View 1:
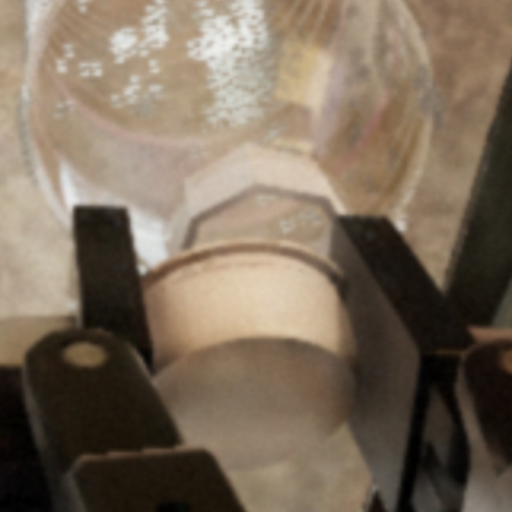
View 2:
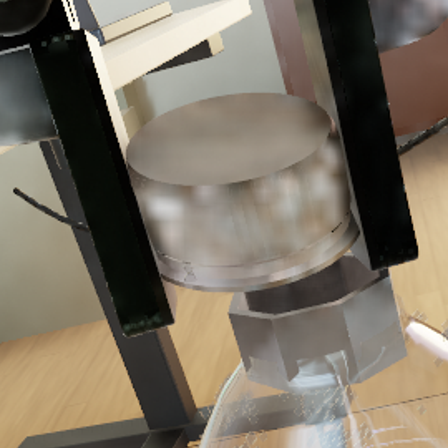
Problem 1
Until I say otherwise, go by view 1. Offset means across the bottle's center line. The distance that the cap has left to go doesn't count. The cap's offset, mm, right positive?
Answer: -6.1 mm
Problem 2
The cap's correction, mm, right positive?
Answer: 6.1 mm
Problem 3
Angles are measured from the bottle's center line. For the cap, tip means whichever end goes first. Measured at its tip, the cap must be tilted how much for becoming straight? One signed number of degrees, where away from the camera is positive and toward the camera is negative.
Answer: +16°
